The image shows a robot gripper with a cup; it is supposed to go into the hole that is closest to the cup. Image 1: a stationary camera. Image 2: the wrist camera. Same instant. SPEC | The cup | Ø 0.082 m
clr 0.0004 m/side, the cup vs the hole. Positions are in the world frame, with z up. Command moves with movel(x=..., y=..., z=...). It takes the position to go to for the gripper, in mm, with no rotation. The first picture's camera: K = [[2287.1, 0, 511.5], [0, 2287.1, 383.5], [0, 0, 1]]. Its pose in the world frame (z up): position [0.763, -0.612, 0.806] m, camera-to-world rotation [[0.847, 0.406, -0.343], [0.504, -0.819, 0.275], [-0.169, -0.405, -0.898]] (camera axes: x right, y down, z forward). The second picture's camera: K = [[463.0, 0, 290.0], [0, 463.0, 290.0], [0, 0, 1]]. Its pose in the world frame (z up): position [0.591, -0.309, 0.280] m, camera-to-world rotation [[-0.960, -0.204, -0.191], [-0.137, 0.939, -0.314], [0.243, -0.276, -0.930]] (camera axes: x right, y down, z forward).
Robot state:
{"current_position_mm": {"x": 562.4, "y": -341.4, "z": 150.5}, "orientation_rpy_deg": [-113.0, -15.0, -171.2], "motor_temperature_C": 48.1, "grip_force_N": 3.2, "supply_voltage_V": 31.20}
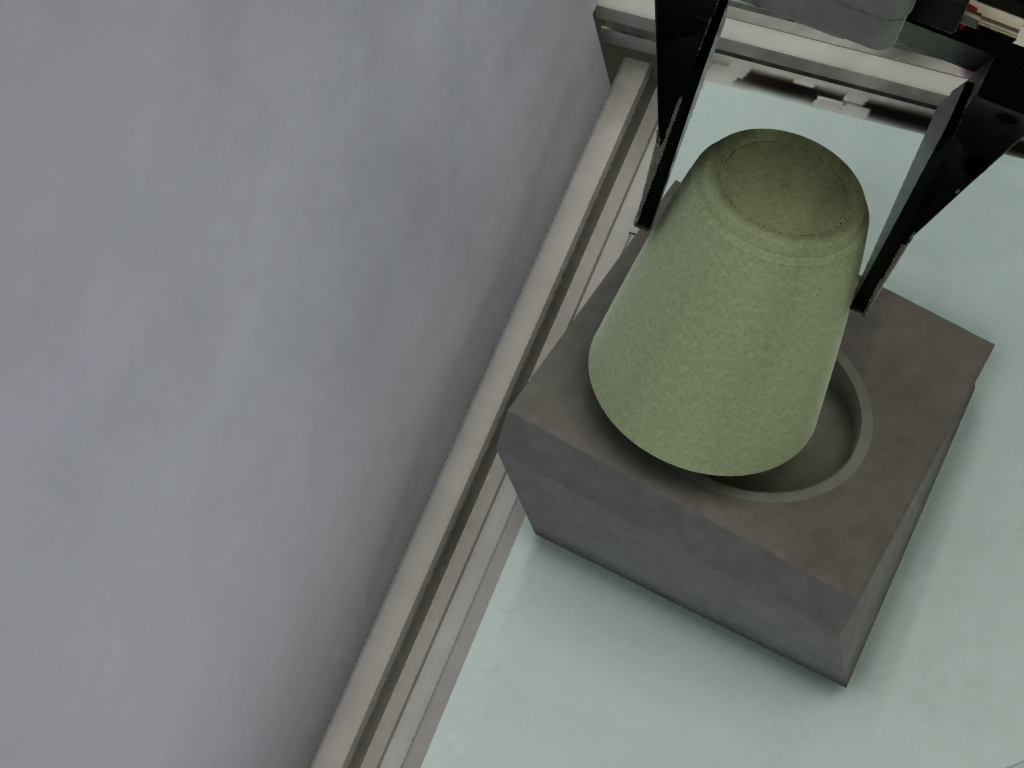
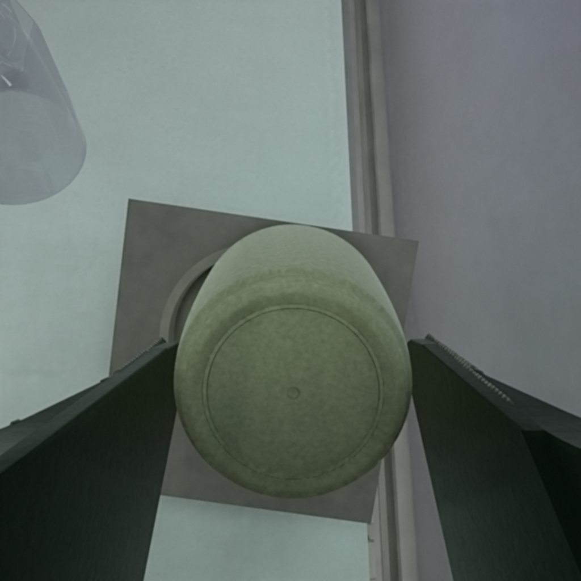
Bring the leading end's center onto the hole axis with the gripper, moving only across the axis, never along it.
movel(x=575.3, y=-327.8, z=142.1)

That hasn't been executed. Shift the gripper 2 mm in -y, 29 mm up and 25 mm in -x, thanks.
movel(x=537.4, y=-343.4, z=179.5)
